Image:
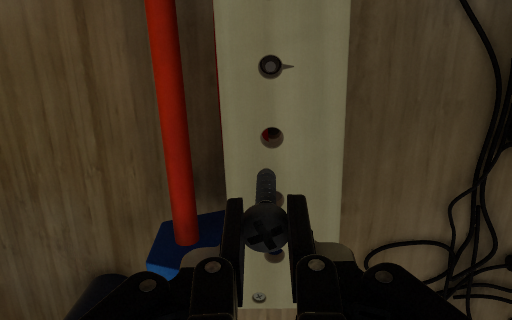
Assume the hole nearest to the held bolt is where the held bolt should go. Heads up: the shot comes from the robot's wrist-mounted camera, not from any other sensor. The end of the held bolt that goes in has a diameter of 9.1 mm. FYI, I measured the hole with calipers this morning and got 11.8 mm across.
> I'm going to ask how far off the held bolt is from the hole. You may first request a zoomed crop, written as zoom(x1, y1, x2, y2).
zoom(210, 100, 340, 230)
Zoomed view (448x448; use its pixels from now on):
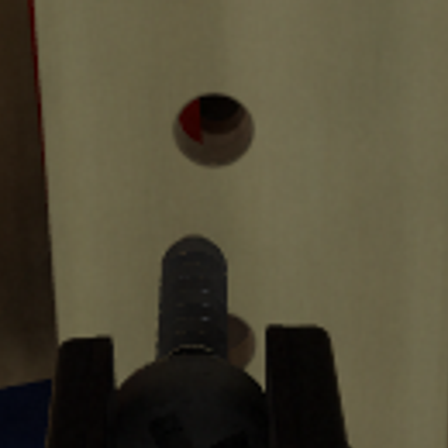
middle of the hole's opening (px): (213, 130)
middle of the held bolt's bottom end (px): (194, 251)
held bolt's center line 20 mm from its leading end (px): (192, 325)
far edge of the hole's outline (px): (213, 165)
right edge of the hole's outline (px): (251, 131)
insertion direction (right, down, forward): [0.03, -0.42, 0.91]
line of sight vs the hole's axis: 22 degrees
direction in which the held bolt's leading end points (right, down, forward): [0.03, -0.46, 0.89]
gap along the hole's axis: 41.3 mm
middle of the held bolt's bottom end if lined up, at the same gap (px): (213, 240)
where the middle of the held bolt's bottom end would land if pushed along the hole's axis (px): (197, 139)
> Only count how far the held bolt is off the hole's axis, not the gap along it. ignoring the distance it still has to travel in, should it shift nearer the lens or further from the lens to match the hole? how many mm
nearer the lens, 1.6 mm
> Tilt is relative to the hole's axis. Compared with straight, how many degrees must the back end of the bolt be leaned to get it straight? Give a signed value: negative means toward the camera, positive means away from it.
-3°
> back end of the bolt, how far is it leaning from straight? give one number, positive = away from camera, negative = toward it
+3°
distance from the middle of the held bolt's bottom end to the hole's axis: 3.1 mm
